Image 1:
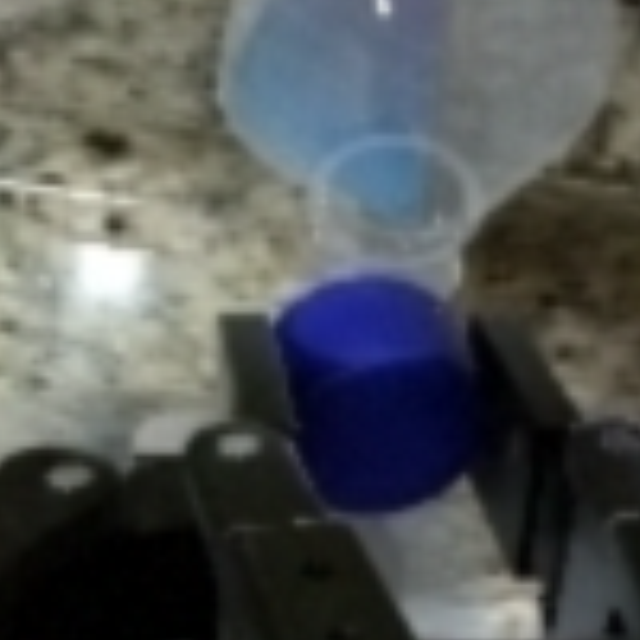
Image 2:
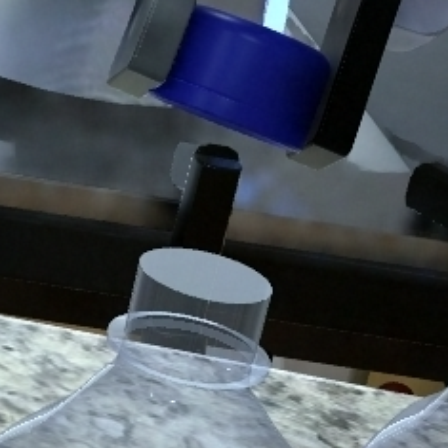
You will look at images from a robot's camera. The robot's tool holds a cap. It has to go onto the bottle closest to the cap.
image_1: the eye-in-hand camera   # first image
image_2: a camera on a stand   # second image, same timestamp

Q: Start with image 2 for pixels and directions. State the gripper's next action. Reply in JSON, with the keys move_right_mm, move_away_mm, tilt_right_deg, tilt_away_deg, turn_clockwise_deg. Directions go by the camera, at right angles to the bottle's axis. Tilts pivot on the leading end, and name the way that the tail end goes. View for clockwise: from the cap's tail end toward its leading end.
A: {"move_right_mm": 4.0, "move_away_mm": -8.4, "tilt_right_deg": -7, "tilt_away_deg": -19, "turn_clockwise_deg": 0}

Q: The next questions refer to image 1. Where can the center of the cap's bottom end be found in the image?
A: [361, 363]

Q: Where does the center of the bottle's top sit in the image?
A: [384, 269]

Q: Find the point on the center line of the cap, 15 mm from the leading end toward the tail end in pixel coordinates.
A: [375, 429]

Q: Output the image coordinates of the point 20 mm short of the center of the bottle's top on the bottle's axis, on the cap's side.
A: [374, 366]

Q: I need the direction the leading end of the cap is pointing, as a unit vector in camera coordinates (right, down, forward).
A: [-0.06, -0.62, 0.78]

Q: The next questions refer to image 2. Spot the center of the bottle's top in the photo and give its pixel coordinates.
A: [205, 274]

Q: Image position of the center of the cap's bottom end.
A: [221, 122]

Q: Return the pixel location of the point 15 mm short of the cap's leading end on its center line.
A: [251, 46]

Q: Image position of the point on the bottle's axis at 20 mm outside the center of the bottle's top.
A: [231, 173]

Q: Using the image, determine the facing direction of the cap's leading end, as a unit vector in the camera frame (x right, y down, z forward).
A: [-0.36, 0.93, 0.01]

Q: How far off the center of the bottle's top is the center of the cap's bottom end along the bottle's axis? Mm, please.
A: 26.4 mm

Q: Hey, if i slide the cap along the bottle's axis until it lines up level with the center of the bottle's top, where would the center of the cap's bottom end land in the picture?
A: [188, 255]

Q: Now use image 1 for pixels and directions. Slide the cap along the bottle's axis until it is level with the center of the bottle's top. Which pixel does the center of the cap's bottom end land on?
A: [376, 230]

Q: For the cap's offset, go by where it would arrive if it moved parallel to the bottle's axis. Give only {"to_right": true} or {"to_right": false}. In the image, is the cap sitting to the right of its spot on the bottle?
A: {"to_right": false}

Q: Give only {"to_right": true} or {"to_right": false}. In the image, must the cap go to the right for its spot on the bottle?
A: {"to_right": true}
